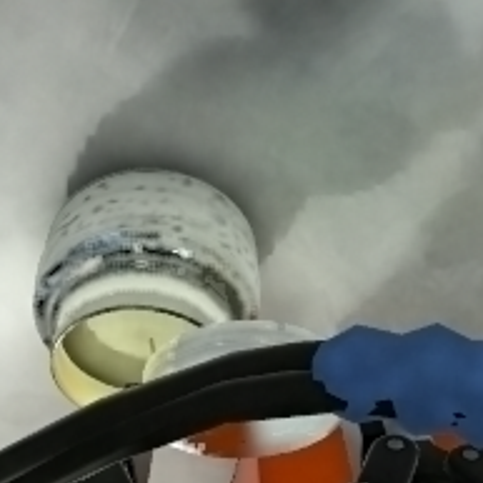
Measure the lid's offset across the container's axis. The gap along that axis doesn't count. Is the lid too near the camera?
Yes
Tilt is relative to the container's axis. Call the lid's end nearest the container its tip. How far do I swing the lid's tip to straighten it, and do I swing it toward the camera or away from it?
8°, away from the camera
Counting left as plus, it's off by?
-32.9 mm
